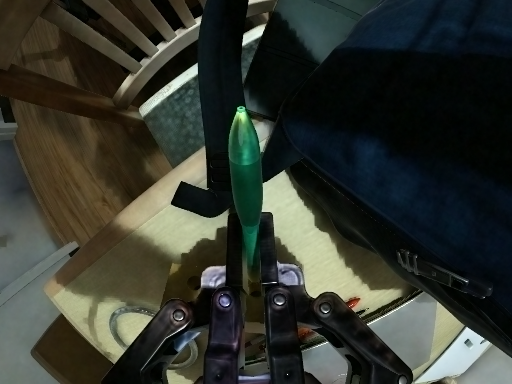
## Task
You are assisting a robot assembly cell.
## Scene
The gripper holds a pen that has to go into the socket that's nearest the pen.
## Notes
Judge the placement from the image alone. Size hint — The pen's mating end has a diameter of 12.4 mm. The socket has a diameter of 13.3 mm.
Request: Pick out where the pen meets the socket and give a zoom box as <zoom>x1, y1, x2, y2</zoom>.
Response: <zoom>190, 220, 290, 320</zoom>
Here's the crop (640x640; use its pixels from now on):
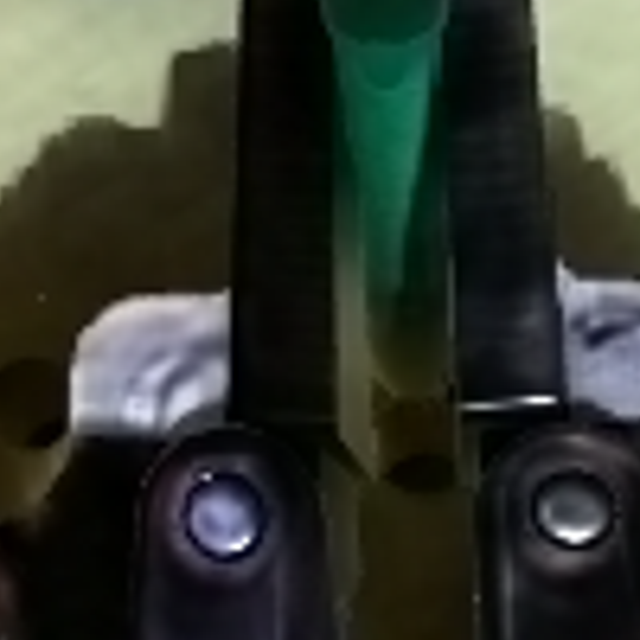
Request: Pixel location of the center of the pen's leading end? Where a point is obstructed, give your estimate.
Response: [419, 381]
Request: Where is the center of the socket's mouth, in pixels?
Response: [425, 443]
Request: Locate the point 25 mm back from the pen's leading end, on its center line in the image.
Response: [412, 307]
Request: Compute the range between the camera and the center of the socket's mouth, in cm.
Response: 18.7 cm
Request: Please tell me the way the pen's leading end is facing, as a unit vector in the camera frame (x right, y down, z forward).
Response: [0.03, 0.65, 0.76]
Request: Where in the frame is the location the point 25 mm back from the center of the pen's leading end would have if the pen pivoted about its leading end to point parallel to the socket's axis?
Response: [415, 292]
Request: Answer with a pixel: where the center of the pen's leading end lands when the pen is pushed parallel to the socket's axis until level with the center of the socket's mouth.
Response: [419, 393]
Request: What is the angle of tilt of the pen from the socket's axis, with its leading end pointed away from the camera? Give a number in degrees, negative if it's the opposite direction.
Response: 4
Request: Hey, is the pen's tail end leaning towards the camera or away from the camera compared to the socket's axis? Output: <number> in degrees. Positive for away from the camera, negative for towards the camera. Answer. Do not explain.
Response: -4
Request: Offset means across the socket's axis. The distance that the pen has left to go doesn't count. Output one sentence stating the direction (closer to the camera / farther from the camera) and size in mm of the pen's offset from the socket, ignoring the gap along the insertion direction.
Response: The pen is 7.0 mm farther from the camera.
